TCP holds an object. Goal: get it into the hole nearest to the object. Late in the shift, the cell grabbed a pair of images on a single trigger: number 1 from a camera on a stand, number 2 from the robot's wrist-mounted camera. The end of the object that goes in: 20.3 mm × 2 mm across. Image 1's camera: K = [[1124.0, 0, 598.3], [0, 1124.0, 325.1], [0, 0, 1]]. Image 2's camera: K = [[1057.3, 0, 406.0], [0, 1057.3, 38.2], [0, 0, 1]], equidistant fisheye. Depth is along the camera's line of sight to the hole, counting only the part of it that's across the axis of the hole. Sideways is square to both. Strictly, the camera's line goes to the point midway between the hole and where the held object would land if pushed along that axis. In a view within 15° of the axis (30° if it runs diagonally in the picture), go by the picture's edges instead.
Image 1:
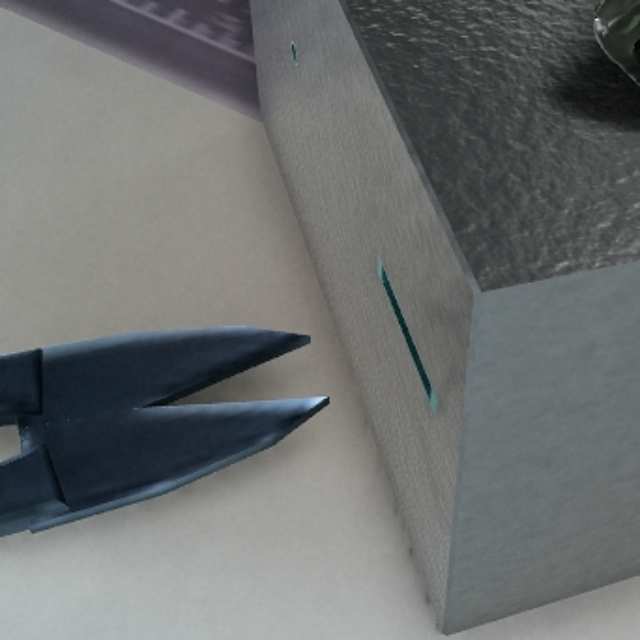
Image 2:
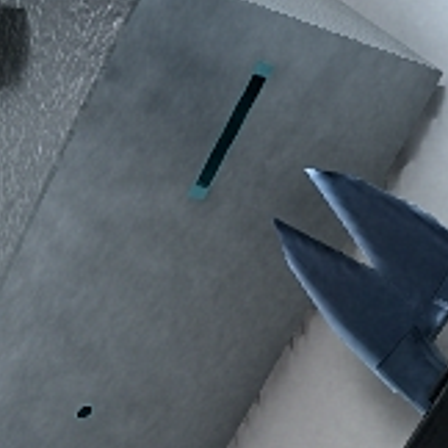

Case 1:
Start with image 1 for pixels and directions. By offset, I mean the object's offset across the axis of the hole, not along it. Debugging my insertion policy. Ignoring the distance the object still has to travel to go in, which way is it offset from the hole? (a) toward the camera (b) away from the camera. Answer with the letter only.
b

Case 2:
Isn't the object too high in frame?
No

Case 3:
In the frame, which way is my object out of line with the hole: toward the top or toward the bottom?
bottom

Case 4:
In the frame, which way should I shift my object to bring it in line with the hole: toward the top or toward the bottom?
top
